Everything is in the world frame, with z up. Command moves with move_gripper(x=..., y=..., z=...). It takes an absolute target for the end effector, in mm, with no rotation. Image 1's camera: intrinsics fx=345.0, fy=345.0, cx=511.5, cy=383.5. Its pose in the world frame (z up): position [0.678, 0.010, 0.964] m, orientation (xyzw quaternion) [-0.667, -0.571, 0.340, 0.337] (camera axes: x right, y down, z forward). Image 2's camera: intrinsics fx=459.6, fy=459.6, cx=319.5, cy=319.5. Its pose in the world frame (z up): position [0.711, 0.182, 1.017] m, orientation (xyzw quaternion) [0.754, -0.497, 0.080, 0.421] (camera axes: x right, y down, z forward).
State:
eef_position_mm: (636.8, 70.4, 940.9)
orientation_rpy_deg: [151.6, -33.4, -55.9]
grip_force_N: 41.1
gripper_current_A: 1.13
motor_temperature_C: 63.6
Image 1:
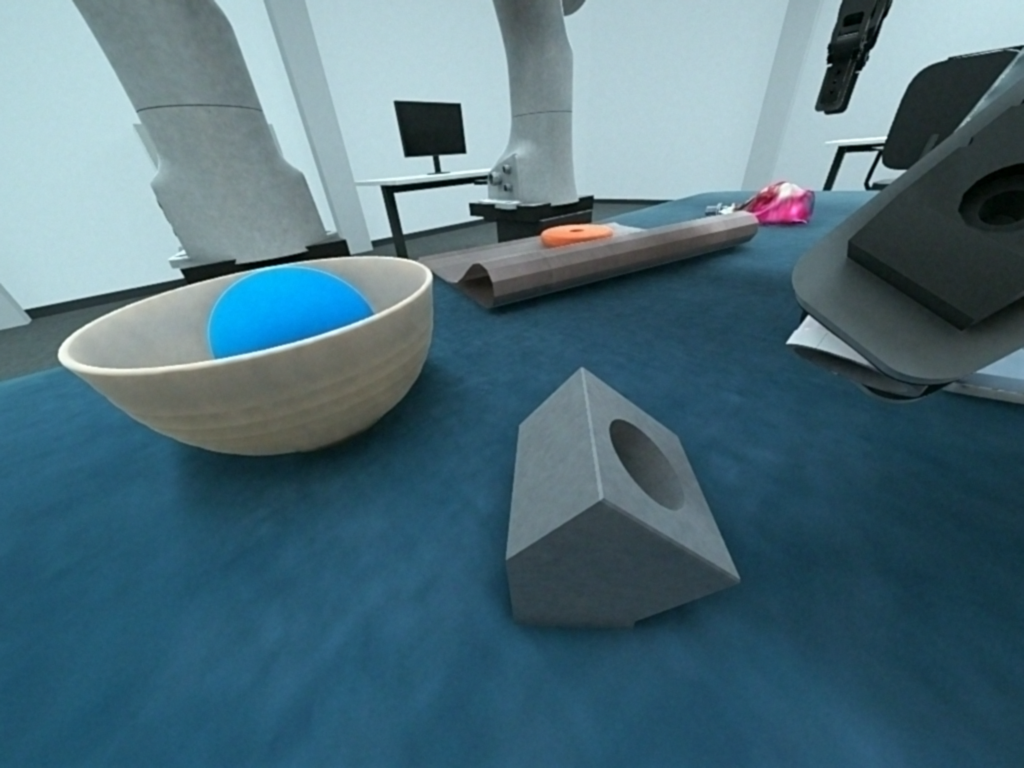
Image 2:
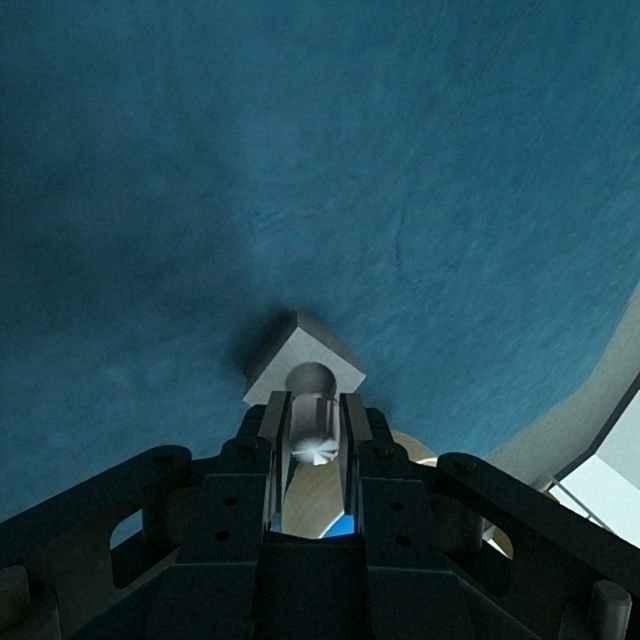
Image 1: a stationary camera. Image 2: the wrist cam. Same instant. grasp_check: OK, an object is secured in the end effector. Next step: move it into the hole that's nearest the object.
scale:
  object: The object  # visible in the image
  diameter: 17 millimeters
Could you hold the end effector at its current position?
move_gripper(x=636.8, y=70.4, z=940.9)
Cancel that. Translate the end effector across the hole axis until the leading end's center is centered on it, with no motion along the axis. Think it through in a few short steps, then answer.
Now at (636.8, 70.4, 940.9)
Move by (-4.2, -1.0, 1.7)
x: 636.8 - 4.2 = 632.6
y: 70.4 - 1.0 = 69.4
z: 940.9 + 1.7 = 942.6
So: move_gripper(x=632.6, y=69.4, z=942.6)
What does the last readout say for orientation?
[151.6, -33.4, -55.9]
